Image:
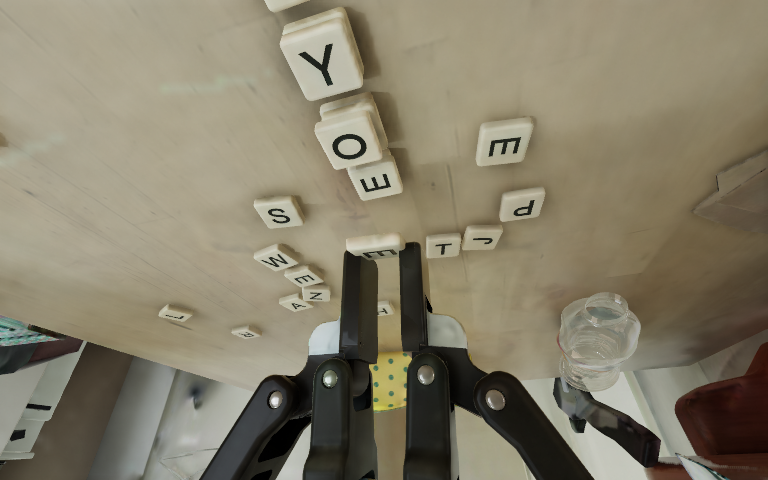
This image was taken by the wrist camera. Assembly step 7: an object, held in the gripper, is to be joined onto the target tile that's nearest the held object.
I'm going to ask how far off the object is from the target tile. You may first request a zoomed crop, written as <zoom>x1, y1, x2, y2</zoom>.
<zoom>270, 140, 430, 300</zoom>
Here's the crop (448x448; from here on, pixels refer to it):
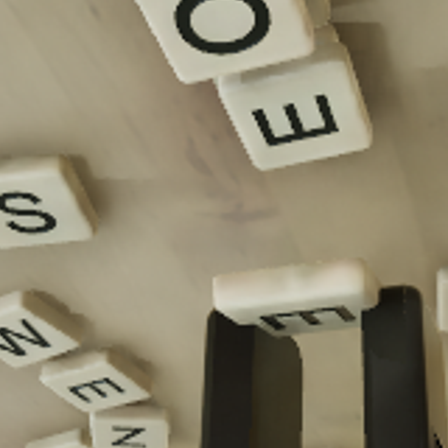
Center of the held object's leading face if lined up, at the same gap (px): (303,286)
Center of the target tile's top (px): (298,121)

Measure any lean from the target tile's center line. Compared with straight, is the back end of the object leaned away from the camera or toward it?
Away from the camera

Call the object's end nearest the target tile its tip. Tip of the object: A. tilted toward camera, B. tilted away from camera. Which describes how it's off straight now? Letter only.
A
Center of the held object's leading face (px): (305,285)
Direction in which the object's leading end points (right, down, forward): [-0.06, -0.96, 0.28]
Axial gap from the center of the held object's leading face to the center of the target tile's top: 29.4 mm

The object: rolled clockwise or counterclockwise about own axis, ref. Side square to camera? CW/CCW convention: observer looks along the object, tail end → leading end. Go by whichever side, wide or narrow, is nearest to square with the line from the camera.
Counterclockwise
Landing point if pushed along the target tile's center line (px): (299,119)

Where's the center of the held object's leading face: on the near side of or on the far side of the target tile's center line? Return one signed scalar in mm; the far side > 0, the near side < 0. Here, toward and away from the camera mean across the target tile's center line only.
-0.3
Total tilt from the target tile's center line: 18 degrees
